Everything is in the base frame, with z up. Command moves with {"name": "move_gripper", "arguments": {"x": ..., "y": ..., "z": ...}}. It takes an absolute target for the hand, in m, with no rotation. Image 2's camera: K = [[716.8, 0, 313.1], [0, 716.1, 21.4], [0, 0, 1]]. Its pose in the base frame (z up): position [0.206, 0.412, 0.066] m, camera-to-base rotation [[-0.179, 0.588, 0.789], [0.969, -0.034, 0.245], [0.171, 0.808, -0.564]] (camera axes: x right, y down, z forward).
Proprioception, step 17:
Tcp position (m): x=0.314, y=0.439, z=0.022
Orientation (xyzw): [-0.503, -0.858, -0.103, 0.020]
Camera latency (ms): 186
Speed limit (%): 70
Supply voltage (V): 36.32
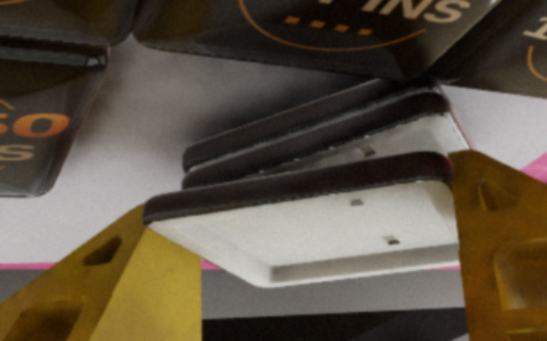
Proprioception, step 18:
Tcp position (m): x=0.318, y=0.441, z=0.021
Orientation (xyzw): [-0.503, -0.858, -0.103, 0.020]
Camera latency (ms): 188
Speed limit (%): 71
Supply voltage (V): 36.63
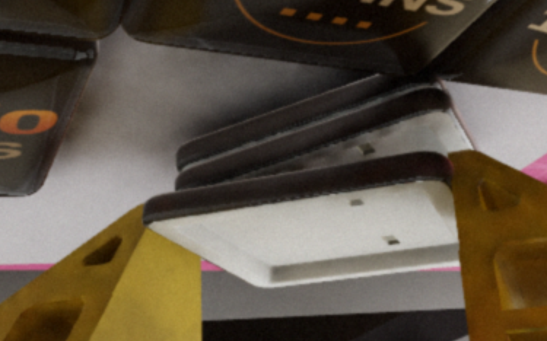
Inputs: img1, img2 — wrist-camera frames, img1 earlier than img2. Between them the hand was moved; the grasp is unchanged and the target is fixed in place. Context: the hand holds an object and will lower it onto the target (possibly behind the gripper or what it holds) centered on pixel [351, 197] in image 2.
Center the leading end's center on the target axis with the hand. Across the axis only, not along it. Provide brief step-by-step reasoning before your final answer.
Now at x=0.318, y=0.441, z=0.021
Move by x=0.004, y=0.006, z=0.000
x: 0.318 + 0.004 = 0.322
y: 0.441 + 0.006 = 0.447
z: 0.021 + 0.000 = 0.021
Answer: {"name": "move_gripper", "arguments": {"x": 0.322, "y": 0.447, "z": 0.021}}
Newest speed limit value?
71%
